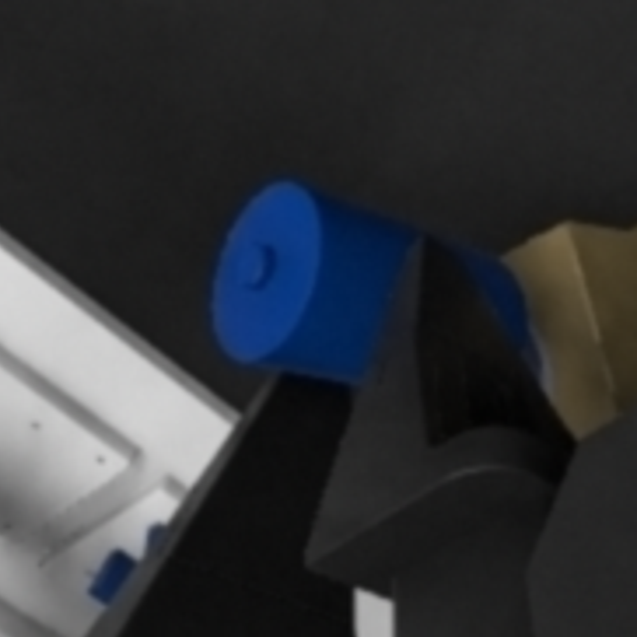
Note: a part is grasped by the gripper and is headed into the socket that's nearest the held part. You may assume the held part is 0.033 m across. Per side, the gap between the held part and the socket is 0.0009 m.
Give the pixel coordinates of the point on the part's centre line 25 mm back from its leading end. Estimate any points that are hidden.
[392, 304]
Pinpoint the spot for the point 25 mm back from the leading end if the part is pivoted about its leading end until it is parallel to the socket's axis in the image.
[384, 322]
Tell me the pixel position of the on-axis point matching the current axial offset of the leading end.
[462, 383]
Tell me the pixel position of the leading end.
[471, 326]
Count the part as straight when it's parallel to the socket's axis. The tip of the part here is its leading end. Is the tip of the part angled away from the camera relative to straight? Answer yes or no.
yes
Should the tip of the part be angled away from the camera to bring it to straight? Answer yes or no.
no
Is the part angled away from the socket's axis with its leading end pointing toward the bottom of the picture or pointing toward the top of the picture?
Down
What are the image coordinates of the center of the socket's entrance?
[489, 383]
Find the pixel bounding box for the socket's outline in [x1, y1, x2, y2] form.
[439, 304, 545, 467]
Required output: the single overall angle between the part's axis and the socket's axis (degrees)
10°
